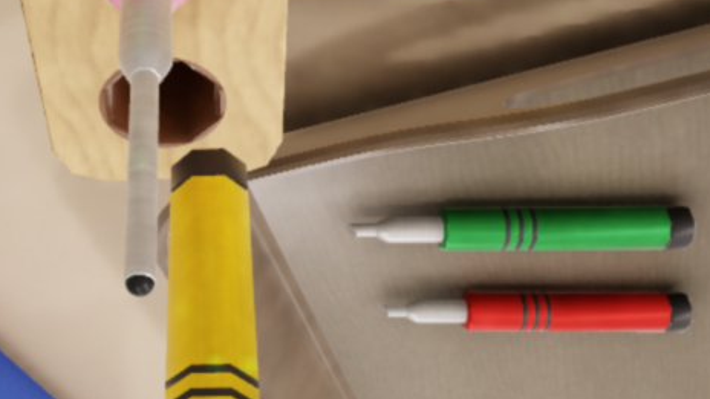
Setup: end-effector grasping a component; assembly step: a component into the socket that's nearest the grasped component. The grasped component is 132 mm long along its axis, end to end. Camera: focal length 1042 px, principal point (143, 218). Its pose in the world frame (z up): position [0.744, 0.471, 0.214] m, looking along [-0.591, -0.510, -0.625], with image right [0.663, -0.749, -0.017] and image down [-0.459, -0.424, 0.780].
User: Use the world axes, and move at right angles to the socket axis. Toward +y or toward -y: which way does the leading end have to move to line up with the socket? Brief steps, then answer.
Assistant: Move to the right ≈ -8.4 mm, along [0.69, -0.72, 0.00]
Move away from the viewer ≈ 4.0 mm, along [-0.72, -0.69, 0.00]
y: -8.4 × -0.72 + 4.0 × -0.69 = 3.3 mm
Final answer: +y

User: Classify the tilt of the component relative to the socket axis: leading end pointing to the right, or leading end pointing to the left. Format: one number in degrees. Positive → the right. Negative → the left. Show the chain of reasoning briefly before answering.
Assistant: Leading end at (209, 173)
30 mm back along its center line: (211, 301)
If it were straight, that would be at (213, 317)
The difference has a component of 2.8 px to the left
At about 6.45 px/mm, that's 2.8 / 6.45 = 0.4 mm
Its rear end leans asin(0.4 / 30) = 1° that way, so its leading end points to the right
Final answer: 1

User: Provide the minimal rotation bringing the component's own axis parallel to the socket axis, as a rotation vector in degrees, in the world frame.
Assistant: [6, -5, 0]

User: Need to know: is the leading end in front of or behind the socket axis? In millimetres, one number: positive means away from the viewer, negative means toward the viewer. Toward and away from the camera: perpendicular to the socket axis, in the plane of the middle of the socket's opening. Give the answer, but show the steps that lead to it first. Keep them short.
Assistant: Leading end at (209, 173), socket at (162, 104)
Gap along the axis ≈ 21.2 mm
Pushed straight in, it lands at (206, 88)
Its miss has a component of 15.0 px toward the viewer
Scale that way ≈ 3.78 px/mm
Offset = 15.0 / 3.78 = 4.0 mm
Final answer: -4.0

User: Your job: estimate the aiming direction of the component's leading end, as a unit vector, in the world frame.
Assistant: [-0.09, -0.11, -0.99]

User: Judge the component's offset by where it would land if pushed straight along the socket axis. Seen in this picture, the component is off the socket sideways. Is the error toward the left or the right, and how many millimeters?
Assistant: Toward the right, 8.4 mm

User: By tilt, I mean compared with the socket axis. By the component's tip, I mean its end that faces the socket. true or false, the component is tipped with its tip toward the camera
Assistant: false

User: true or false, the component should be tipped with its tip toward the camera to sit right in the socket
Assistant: true
